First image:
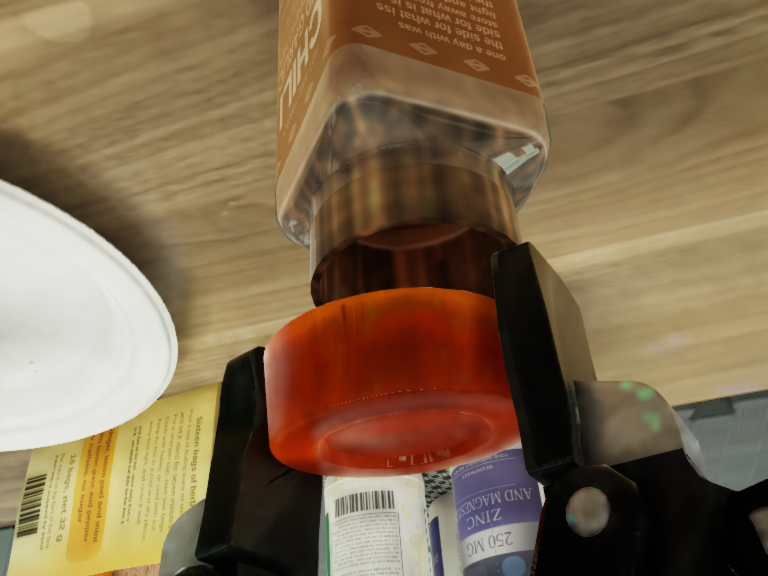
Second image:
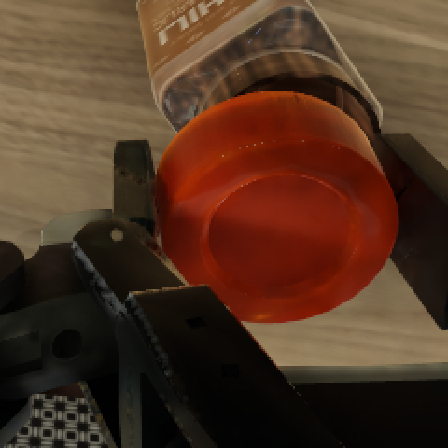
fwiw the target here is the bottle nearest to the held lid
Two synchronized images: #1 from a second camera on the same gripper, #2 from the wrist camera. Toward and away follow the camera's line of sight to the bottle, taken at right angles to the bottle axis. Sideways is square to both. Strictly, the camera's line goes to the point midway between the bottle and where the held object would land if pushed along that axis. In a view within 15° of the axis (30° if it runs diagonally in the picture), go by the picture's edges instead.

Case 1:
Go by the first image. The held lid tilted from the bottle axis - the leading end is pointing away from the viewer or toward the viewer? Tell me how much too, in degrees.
5.9° toward
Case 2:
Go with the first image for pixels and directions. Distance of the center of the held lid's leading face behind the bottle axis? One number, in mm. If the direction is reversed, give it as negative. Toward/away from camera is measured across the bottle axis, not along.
6
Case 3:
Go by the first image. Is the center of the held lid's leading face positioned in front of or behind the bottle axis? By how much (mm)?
6 mm behind
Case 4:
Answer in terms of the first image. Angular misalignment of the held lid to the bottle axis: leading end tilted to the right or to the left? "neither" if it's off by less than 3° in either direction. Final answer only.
neither
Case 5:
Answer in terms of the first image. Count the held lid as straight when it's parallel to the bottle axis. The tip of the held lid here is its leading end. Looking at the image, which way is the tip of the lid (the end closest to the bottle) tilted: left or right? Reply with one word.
left
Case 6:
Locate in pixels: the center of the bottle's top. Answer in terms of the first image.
(419, 287)
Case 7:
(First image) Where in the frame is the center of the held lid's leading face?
(394, 350)
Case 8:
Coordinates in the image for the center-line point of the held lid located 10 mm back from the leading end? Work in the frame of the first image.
(401, 405)
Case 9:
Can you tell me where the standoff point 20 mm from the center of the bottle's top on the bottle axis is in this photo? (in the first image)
(431, 393)
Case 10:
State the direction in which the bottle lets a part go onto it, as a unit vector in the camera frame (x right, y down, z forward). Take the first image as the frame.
[-0.06, -0.82, 0.57]
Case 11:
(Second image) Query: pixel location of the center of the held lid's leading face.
(264, 186)
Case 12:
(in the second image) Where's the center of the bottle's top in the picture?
(293, 153)
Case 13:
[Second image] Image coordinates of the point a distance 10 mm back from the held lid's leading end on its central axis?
(273, 217)
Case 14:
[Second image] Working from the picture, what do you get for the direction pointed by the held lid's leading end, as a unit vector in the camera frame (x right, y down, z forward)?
[0.01, -0.46, 0.89]
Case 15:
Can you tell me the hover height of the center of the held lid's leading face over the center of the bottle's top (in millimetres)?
8
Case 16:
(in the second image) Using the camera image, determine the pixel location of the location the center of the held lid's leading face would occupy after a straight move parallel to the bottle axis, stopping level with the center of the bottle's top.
(256, 167)
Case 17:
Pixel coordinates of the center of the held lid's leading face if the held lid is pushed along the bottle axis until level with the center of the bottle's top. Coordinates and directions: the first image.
(391, 310)
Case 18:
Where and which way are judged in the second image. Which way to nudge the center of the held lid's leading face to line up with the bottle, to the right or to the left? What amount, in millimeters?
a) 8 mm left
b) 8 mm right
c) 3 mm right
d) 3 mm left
b
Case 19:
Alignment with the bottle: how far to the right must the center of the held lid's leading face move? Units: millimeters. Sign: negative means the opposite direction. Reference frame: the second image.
8
